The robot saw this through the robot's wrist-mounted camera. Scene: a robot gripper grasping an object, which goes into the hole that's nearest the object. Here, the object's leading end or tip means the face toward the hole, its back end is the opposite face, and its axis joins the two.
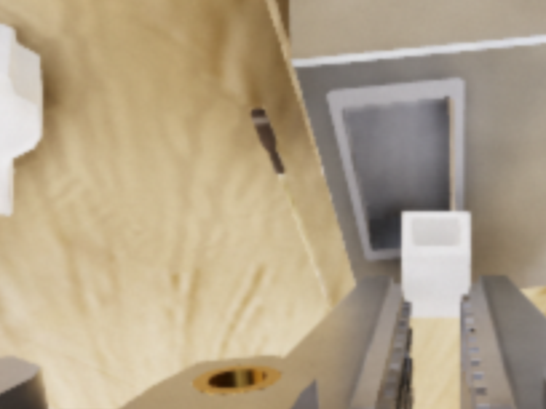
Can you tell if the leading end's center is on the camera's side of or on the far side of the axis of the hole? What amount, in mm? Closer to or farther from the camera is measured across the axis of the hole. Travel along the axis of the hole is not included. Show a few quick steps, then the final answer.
Leading end at (435, 250), hole at (406, 185)
Gap along the axis ≈ 2.6 mm
Pushed straight in, it lands at (434, 237)
Its miss has a component of 55.1 px away from the camera
Scale that way ≈ 4.01 px/mm
Offset = 55.1 / 4.01 = 13.7 mm
Answer: 13.7 mm to the far side

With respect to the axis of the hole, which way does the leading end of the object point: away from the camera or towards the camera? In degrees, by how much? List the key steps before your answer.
Leading end at (435, 250)
10 mm back along its center line: (436, 308)
If it were straight, that would be at (442, 304)
The difference has a component of 4.4 px away from the camera
At about 3.09 px/mm, that's 4.4 / 3.09 = 1.4 mm
Its back end leans asin(1.4 / 10) = 8° that way, so its leading end points towards the camera
Answer: 8 deg towards

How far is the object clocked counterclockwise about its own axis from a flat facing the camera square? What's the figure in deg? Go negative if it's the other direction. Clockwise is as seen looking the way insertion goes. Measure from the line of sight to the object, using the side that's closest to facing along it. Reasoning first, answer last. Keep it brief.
Across its leading end, its midline runs from (405, 250) to (466, 250)
Square to the camera, that would run from (405, 250) to (466, 250)
So it's rolled about 0°
Answer: 0

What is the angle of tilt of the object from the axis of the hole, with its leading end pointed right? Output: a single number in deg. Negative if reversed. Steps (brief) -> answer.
Leading end at (435, 250)
10 mm back along its center line: (436, 308)
If it were straight, that would be at (442, 304)
The difference has a component of 7.0 px left
At about 6.29 px/mm, that's 7.0 / 6.29 = 1.1 mm
Its back end leans asin(1.1 / 10) = 6° that way, so its leading end points right
Answer: +6

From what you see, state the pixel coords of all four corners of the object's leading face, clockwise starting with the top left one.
(401, 209), (470, 210), (462, 282), (408, 282)

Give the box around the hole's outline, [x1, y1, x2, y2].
[339, 96, 455, 250]
